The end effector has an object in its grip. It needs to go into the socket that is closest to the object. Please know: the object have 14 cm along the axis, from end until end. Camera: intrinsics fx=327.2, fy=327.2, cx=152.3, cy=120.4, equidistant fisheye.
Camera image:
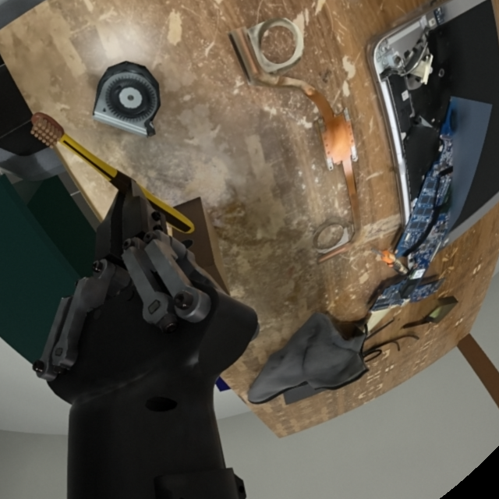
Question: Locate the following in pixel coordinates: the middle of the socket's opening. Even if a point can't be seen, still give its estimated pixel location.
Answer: [185, 244]

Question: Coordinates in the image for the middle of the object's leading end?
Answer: [192, 230]

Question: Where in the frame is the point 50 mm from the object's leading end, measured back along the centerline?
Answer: [145, 199]

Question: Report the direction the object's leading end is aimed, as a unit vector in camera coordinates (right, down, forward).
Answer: [0.67, 0.60, 0.44]

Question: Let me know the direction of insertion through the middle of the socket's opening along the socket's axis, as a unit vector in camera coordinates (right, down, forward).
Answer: [0.41, 0.88, 0.25]

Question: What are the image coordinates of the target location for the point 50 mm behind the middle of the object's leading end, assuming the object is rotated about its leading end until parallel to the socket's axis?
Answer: [165, 175]

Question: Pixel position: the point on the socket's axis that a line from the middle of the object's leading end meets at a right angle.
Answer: [179, 233]

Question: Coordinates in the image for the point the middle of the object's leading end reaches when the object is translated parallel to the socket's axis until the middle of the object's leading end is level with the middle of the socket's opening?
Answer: [197, 242]

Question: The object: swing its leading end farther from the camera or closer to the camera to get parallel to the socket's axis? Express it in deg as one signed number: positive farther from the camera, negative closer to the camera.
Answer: -12

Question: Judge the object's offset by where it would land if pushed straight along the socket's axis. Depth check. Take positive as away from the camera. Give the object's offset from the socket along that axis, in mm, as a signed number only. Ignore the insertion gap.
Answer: -4.0

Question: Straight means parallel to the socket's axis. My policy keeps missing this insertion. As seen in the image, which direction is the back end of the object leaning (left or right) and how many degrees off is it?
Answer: Left, 21 degrees

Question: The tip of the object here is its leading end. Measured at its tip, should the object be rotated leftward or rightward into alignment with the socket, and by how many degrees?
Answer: Leftward, 21°
